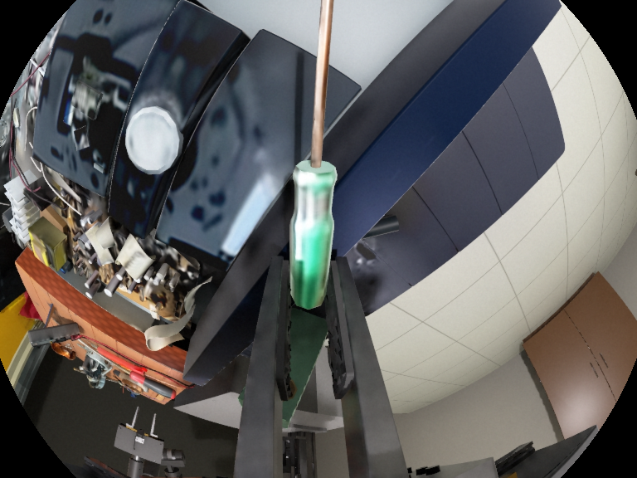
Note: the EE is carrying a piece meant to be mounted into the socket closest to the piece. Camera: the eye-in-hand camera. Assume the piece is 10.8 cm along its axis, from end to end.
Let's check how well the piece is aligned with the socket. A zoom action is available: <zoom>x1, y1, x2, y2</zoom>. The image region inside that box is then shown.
<zoom>150, 160, 440, 450</zoom>
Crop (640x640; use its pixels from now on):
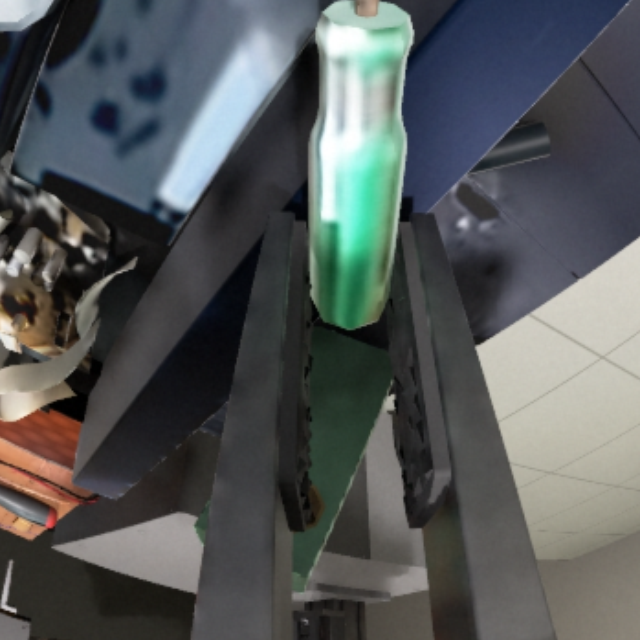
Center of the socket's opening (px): x=294, y=505
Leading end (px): x=349, y=303
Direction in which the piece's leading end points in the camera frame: [-0.06, 0.78, 0.63]
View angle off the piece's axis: 37 degrees
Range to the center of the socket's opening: 19.4 cm
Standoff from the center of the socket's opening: 11.3 cm
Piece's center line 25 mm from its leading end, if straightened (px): x=369, y=194
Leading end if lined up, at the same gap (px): x=317, y=300
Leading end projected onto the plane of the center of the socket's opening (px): x=311, y=506
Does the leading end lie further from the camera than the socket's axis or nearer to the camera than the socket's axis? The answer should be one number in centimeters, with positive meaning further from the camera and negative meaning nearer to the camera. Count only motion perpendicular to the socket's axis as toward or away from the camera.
0.0
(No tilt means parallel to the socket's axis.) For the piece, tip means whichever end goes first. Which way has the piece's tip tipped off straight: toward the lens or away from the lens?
Away from the lens, by 5°.
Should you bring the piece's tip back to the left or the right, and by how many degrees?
The left, 5°
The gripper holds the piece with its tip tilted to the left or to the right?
The tip is tilted to the right.
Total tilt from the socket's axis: 7 degrees
